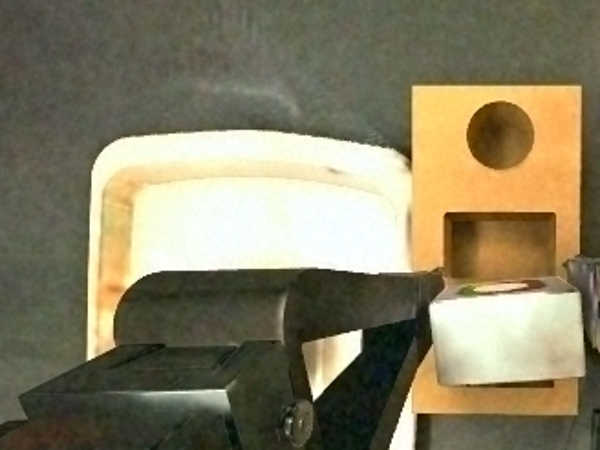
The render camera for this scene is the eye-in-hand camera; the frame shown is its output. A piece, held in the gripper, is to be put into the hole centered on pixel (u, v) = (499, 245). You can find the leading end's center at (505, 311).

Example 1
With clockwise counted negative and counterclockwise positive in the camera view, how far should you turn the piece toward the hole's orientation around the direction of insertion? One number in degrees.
-5°
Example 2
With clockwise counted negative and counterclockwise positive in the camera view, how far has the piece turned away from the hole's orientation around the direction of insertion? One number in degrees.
+5°
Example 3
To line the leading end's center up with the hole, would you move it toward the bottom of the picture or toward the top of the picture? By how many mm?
22.7 mm up
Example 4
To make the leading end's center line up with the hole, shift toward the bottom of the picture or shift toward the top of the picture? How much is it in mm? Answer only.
22.7 mm up
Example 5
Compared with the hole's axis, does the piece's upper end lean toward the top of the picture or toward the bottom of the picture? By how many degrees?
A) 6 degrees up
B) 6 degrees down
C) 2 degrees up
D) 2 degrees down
B
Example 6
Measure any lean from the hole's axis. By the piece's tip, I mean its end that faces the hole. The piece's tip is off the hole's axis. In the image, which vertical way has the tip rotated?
Up
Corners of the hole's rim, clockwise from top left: (443, 211), (556, 212), (555, 280), (443, 279)
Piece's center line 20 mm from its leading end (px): (505, 325)
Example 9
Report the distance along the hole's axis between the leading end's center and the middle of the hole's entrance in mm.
Can't tell exactly from nearly end-on: roughly 6 to 21 mm. A look from the side would help.
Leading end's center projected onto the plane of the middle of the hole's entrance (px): (504, 308)
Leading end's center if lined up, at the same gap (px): (499, 243)
